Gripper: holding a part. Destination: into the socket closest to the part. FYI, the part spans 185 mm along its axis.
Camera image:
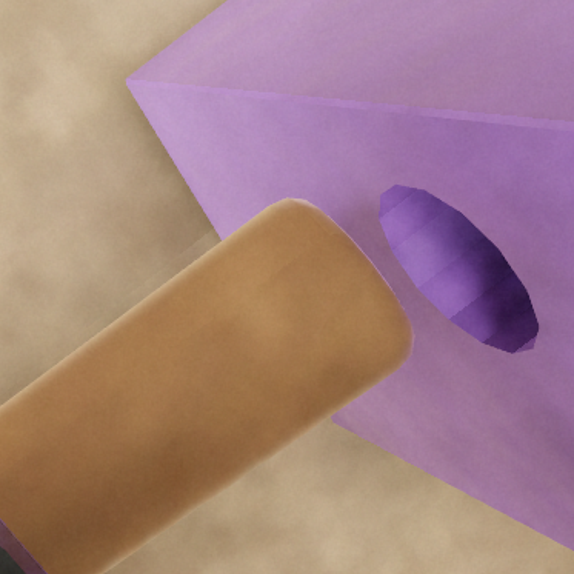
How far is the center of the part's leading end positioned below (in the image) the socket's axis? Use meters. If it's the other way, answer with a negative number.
-0.005
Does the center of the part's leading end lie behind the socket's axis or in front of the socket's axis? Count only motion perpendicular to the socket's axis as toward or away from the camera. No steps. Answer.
in front
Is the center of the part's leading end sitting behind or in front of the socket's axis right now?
in front
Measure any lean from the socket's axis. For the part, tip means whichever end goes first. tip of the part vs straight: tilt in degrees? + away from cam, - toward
-11°
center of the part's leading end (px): [361, 266]
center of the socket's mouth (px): [454, 269]
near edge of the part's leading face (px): [373, 253]
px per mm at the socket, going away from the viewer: 4.4
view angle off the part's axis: 81 degrees
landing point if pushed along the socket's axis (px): [438, 208]
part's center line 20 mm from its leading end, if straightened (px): [185, 400]
